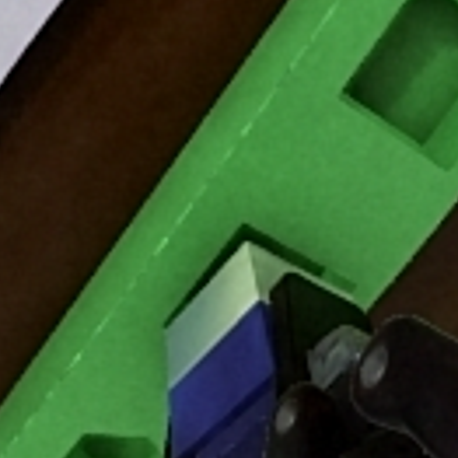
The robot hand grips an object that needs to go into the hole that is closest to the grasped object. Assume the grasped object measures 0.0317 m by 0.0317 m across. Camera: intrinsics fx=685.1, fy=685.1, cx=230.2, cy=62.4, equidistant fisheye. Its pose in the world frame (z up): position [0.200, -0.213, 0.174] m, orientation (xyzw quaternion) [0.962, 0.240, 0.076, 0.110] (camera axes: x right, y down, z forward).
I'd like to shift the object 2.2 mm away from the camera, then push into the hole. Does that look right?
No. Swing the object's back end 7° toward the camera, pivoting on its leading end. Then make that move, and push it straight in.

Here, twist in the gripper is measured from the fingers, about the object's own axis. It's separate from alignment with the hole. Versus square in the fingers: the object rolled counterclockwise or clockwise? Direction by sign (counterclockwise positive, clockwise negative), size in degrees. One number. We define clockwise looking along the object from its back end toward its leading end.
-2

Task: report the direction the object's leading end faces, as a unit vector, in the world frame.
[-0.06, 0.10, -0.99]
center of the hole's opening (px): [260, 307]
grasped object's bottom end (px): [259, 313]
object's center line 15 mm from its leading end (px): [268, 358]
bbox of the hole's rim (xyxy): [161, 221, 358, 379]
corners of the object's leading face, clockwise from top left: [246, 239], [352, 294], [270, 375], [164, 329]
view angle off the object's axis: 43°
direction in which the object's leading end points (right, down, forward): [-0.10, -0.36, 0.93]
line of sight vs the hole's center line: 36°
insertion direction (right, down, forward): [-0.09, -0.25, 0.96]
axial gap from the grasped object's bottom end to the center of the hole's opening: 5.4 mm
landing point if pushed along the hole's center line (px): [256, 300]
